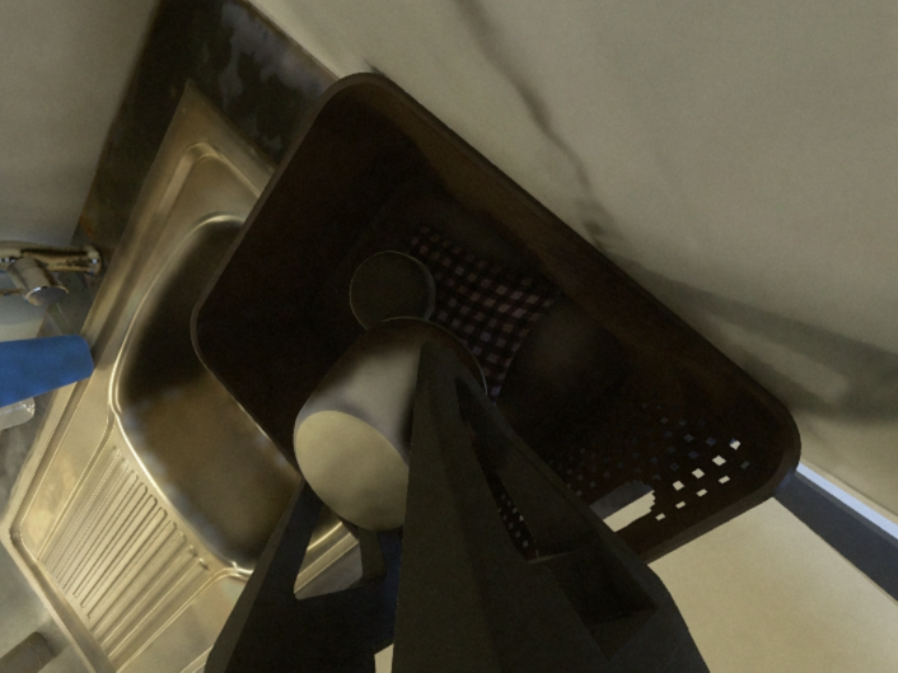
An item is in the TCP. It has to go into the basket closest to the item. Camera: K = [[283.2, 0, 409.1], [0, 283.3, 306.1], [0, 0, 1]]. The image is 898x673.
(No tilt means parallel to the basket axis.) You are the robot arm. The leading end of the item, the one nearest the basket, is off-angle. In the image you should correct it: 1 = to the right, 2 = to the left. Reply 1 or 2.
2
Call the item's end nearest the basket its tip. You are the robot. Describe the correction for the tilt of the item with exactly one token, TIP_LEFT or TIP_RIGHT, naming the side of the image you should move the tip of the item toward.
TIP_LEFT
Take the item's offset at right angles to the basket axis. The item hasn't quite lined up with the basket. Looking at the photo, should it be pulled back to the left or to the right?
It should be pulled back to the left.
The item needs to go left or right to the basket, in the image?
Left
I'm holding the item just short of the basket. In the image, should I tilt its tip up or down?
Down
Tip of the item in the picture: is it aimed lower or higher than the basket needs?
higher
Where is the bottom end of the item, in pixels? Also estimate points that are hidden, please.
(415, 383)
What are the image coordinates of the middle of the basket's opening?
(412, 376)
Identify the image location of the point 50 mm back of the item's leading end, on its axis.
(355, 466)
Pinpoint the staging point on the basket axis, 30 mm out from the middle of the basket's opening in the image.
(391, 404)
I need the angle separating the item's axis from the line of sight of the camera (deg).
38°
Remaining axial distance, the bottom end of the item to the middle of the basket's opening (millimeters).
6.0 mm
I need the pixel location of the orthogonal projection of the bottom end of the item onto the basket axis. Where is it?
(409, 380)
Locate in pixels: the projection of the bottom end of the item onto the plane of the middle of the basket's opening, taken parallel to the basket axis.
(418, 378)
